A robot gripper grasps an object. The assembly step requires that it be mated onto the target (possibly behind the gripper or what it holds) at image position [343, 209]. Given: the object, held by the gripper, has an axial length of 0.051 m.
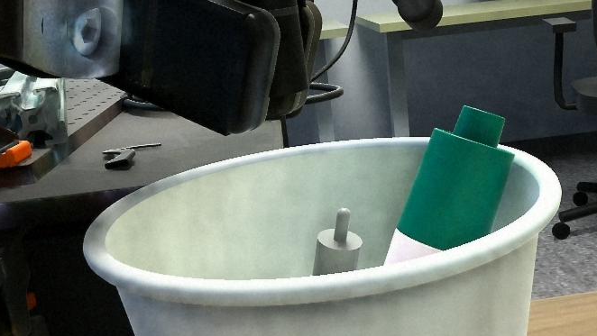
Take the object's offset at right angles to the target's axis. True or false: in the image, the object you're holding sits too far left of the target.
True
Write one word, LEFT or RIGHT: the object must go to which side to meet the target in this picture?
RIGHT
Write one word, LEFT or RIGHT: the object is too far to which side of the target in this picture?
LEFT
